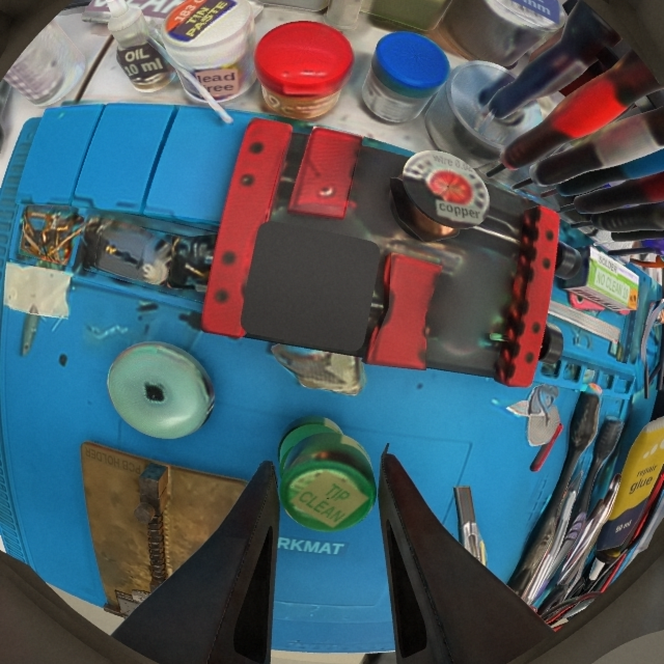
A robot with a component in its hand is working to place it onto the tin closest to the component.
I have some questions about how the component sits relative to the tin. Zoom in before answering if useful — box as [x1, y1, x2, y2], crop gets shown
[230, 400, 380, 550]
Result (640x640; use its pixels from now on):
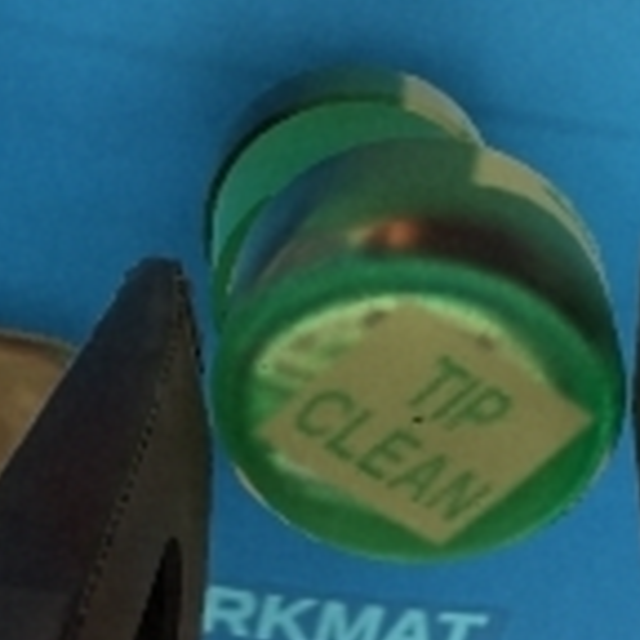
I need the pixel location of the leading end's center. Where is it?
(419, 304)
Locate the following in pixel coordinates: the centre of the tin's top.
(368, 302)
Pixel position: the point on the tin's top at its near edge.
(338, 162)
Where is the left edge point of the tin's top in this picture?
(212, 329)
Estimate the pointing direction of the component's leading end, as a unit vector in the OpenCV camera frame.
[0.00, -0.10, 1.00]
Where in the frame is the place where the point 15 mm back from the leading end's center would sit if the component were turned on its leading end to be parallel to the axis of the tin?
(443, 402)
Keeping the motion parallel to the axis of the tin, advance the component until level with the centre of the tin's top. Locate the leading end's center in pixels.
(412, 277)
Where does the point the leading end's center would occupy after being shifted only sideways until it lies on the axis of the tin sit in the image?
(372, 330)
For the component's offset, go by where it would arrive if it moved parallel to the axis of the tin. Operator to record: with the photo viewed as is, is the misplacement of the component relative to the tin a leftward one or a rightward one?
Rightward
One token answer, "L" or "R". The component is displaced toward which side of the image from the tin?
R
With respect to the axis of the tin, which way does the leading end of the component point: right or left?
right
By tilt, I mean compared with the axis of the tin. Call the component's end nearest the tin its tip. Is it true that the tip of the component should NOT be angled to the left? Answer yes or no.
no
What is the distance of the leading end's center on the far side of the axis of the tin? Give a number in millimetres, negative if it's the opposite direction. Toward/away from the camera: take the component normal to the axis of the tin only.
-2
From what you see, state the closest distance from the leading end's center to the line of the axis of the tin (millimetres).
4 mm
